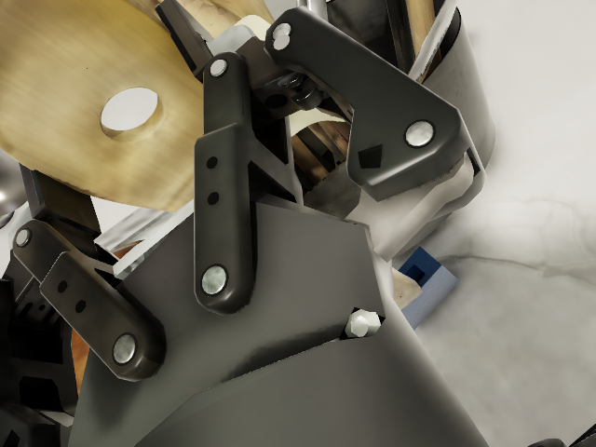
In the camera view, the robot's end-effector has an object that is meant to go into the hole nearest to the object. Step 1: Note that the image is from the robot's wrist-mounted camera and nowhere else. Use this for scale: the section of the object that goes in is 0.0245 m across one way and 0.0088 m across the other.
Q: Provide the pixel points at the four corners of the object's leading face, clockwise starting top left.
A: x=391, y=303, x=415, y=283, x=423, y=292, x=398, y=313
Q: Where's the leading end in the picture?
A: x=406, y=298
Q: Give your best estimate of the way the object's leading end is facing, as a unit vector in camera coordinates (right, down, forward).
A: [0.51, 0.33, 0.80]
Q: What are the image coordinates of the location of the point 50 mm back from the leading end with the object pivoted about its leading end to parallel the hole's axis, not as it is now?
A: x=378, y=280
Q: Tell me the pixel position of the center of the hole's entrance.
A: x=406, y=283
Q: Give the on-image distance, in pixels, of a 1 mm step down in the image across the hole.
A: 1.4
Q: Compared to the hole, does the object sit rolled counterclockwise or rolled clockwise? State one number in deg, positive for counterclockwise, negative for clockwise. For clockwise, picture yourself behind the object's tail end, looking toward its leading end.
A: -8.6
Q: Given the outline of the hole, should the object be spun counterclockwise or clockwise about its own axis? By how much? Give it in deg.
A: Counterclockwise, 8.6 degrees
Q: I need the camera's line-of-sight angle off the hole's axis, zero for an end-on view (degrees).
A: 24.2 degrees
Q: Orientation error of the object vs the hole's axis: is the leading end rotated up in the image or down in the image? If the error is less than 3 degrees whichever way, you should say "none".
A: none
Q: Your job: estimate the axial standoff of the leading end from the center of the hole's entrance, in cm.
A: 0.34 cm
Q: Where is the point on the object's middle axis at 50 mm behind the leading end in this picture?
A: x=378, y=280
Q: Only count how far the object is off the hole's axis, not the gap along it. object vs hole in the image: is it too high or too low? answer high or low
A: low
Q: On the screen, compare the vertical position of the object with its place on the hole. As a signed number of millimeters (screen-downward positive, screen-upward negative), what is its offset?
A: +11.4 mm
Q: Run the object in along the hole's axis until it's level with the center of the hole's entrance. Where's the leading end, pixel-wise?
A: x=408, y=299
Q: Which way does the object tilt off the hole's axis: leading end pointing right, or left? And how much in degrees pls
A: Right, 0.4 degrees
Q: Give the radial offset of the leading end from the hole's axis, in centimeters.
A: 1.15 cm
